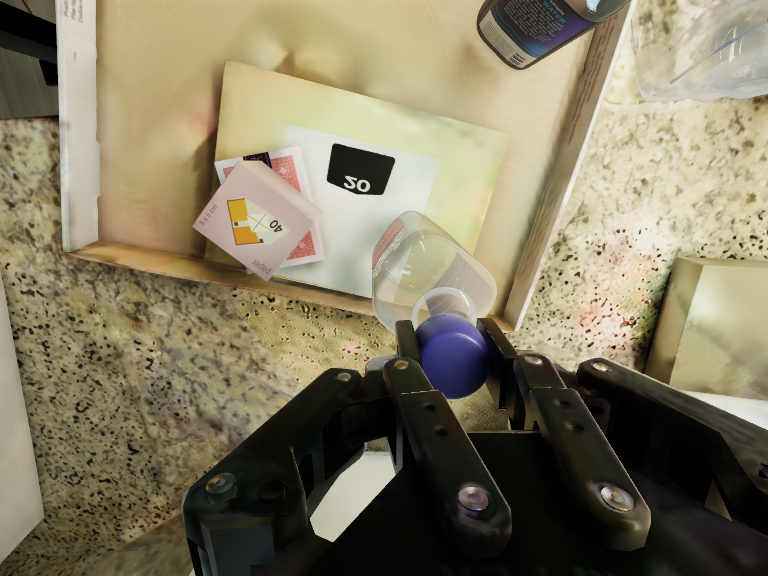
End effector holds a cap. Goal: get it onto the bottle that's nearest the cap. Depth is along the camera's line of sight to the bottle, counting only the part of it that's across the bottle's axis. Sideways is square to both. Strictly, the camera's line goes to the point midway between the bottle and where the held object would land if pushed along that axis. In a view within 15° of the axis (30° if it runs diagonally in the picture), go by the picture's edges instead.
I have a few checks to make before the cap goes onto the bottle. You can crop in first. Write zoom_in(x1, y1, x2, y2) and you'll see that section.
zoom_in(360, 270, 500, 410)
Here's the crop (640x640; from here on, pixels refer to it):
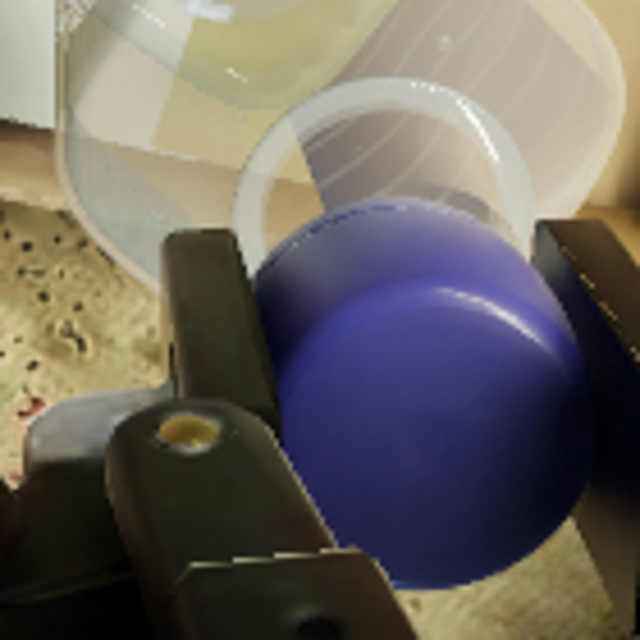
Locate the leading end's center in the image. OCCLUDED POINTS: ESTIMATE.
(386, 339)
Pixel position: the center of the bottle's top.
(414, 291)
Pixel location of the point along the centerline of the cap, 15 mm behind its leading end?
(414, 410)
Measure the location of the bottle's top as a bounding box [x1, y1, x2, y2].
[301, 186, 528, 393]
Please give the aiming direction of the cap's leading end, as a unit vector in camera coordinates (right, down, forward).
[-0.01, -0.27, 0.96]
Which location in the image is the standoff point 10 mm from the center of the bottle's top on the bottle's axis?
(434, 336)
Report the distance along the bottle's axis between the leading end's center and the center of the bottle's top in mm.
11.2 mm
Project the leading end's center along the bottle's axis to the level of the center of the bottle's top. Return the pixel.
(366, 289)
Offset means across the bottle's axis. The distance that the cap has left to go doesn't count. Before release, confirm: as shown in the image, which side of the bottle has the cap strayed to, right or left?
Left
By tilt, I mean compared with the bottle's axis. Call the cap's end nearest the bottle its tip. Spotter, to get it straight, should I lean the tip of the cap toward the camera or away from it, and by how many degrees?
Toward the camera, 2°
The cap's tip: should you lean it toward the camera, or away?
toward
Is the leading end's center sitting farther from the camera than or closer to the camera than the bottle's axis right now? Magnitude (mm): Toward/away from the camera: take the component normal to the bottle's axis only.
2.3 mm closer
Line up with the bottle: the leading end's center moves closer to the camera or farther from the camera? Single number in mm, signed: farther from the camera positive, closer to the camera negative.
2.3
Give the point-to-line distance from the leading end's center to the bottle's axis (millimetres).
4.9
